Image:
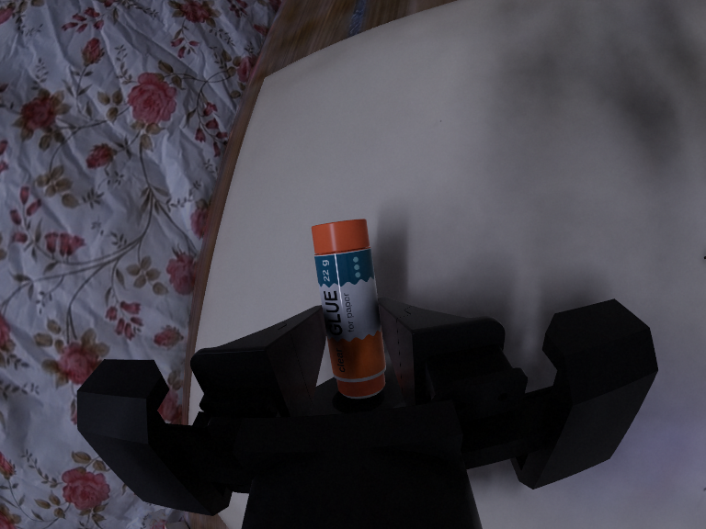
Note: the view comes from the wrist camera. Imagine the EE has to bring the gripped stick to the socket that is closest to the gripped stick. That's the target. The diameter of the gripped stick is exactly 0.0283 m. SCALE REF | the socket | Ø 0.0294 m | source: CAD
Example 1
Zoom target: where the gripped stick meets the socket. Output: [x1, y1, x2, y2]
[210, 140, 520, 450]
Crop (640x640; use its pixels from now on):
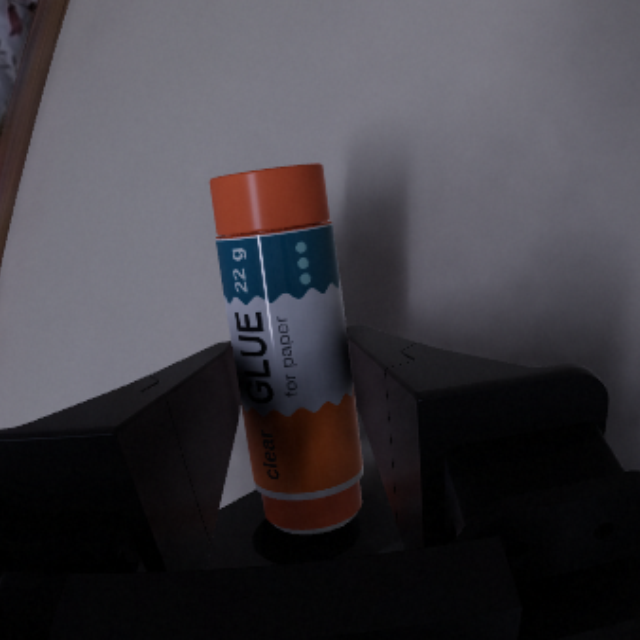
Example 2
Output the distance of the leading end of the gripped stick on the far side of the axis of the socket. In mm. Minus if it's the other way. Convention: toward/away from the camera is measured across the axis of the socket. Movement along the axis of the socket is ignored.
-1
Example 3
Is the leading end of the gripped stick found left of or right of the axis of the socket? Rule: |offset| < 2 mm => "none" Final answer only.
Right
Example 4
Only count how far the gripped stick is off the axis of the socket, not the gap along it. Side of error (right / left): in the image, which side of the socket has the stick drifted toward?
Right
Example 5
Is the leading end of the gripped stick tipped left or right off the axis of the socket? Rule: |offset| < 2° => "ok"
ok
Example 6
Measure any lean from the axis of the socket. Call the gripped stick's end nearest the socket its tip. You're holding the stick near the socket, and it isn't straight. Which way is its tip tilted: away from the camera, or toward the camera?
toward
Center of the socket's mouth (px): [306, 532]
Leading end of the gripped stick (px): [314, 514]
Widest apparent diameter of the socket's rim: 110 px
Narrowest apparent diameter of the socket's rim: 60 px
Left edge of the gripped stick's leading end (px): [270, 520]
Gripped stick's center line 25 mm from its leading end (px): [301, 427]
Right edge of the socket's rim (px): [360, 523]
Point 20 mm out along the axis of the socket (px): [295, 469]
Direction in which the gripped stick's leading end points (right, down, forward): [0.14, 0.99, 0.09]
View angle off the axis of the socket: 56°
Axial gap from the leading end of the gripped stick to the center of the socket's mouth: 6 mm
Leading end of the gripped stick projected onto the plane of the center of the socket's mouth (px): [317, 532]
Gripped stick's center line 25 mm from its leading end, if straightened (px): [300, 431]
